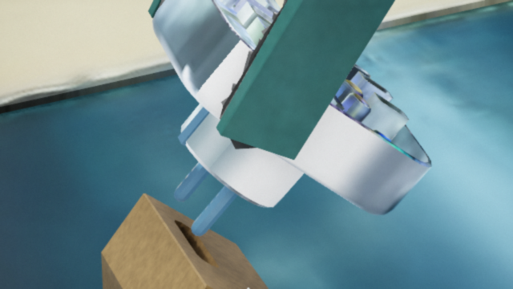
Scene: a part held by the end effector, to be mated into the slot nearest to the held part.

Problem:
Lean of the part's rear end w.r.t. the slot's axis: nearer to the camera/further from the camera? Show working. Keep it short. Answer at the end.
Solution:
Leading end at (185, 216)
20 mm back along its center line: (228, 165)
If it were straight, that would be at (224, 161)
The difference has a component of 0.8 px nearer to the camera
At about 0.58 px/mm, that's 0.8 / 0.58 = 1.4 mm
Its rear end leans asin(1.4 / 20) = 4° that way, so its leading end points further from the camera
So: Nearer
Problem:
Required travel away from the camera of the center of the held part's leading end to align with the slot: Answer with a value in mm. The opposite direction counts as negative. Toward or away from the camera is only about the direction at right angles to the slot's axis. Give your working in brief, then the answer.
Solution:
Leading end at (185, 216), slot at (196, 243)
Gap along the axis ≈ 3.9 mm
Pushed straight in, it lands at (178, 226)
Its miss has a component of 2.9 px further from the camera
Scale that way ≈ 0.72 px/mm
Offset = 2.9 / 0.72 = 4.0 mm
So: -4.0
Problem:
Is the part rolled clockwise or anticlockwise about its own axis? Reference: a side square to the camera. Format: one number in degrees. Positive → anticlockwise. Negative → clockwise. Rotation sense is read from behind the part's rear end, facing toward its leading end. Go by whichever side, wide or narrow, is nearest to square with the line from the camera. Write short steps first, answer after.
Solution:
Across its leading end, its midline runs from (180, 213) to (191, 219)
Square to the camera, that would run from (180, 211) to (191, 221)
So it's rolled about 33° anticlockwise
So: 33
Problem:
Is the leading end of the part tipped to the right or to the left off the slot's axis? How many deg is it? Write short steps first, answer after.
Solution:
Leading end at (185, 216)
20 mm back along its center line: (228, 165)
If it were straight, that would be at (224, 161)
The difference has a component of 5.3 px to the right
At about 3.42 px/mm, that's 5.3 / 3.42 = 1.5 mm
Its rear end leans asin(1.5 / 20) = 4° that way, so its leading end points to the left
So: Left, 4°
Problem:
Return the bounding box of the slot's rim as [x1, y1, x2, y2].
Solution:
[174, 220, 218, 267]
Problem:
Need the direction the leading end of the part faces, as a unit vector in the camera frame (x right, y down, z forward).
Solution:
[-0.63, 0.74, 0.22]
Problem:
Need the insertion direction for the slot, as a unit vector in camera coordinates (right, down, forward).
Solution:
[-0.58, 0.80, 0.15]
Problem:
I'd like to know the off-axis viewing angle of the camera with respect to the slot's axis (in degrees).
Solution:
78°
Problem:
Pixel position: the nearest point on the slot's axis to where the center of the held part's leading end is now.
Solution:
(203, 232)
